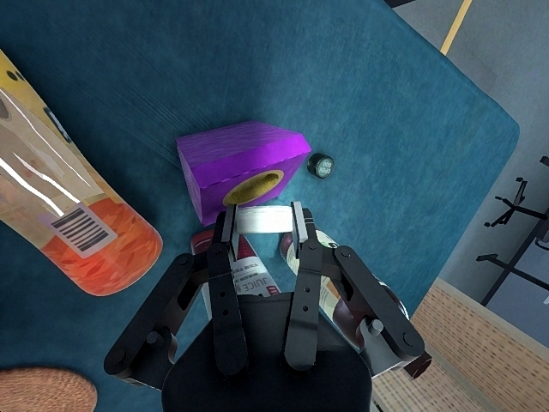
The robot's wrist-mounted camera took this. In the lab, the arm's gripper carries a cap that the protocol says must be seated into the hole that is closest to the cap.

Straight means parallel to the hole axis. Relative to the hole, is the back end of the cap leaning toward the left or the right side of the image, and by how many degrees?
Toward the left side, 26 degrees
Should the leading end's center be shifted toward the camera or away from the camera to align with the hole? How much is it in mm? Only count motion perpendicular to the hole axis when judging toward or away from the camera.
Hard to tell from this view: somewhere between 6 mm toward and 5 mm away. A closer look or another angle would help.
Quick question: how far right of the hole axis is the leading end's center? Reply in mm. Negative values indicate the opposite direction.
0
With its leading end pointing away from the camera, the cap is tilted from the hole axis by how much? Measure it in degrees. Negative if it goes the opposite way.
-6
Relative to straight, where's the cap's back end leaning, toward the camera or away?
It's leaning away from the camera.
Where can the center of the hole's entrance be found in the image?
(254, 189)
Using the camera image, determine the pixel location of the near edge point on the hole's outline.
(249, 180)
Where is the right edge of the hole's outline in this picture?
(278, 176)
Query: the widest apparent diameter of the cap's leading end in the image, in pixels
55 px
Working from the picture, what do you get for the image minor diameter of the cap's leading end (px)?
5 px
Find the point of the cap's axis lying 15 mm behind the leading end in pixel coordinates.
(265, 229)
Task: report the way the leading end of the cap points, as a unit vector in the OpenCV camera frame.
[-0.05, -0.99, 0.11]
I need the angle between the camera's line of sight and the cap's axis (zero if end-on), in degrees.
85°
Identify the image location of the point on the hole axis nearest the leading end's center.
(264, 208)
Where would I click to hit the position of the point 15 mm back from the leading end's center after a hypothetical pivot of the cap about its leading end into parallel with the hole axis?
(273, 226)
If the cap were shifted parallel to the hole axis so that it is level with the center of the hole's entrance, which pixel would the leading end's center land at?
(254, 189)
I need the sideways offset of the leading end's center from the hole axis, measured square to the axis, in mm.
0 mm
